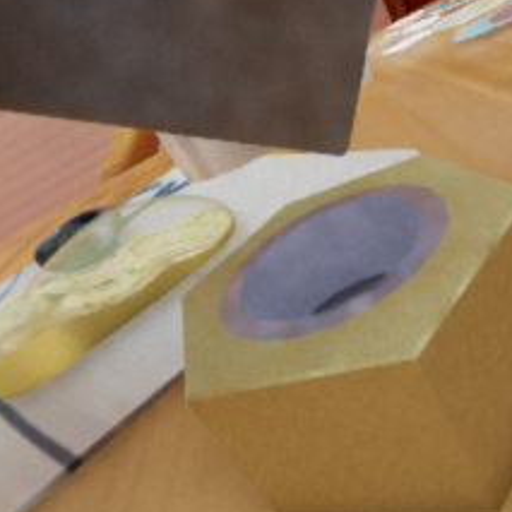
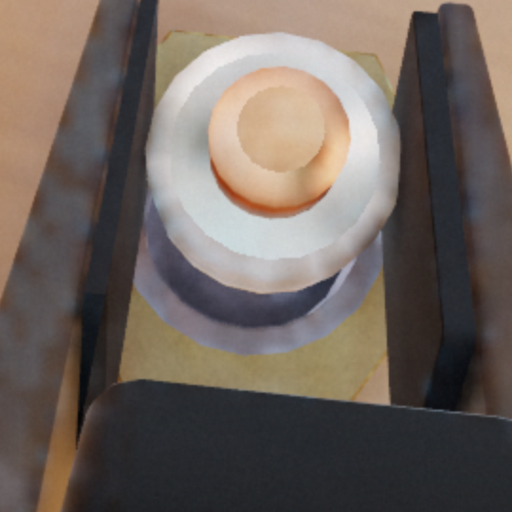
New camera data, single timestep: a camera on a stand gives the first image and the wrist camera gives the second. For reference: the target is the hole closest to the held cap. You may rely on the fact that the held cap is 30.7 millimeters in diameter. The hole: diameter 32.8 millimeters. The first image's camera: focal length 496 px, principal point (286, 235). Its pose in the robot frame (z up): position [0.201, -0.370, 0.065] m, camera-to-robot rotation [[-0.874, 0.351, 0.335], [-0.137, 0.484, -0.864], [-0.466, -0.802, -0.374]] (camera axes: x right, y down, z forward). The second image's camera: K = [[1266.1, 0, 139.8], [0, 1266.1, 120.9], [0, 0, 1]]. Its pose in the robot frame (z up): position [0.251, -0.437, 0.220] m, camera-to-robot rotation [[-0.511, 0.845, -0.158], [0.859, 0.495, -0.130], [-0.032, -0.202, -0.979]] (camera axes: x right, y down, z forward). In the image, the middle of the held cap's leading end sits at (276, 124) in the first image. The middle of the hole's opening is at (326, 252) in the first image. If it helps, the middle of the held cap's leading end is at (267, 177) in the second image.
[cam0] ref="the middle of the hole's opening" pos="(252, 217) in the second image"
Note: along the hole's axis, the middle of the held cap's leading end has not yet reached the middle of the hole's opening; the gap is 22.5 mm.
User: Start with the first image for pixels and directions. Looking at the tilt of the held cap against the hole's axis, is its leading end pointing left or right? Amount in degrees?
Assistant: right, 1 degree

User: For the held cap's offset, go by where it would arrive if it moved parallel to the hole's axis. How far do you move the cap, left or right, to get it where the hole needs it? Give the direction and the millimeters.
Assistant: 3 mm left

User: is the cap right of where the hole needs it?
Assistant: yes

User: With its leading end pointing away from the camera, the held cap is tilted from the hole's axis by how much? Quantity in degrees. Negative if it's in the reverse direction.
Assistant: -1
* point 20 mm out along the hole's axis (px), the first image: (268, 147)
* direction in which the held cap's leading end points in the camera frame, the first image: [0.49, 0.80, 0.35]
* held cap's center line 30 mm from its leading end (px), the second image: (278, 138)
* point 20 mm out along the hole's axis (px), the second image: (260, 198)
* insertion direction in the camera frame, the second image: [0.03, 0.20, 0.98]
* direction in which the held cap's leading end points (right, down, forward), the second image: [0.06, 0.19, 0.98]
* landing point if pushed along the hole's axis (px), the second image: (258, 200)
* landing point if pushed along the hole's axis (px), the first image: (340, 244)
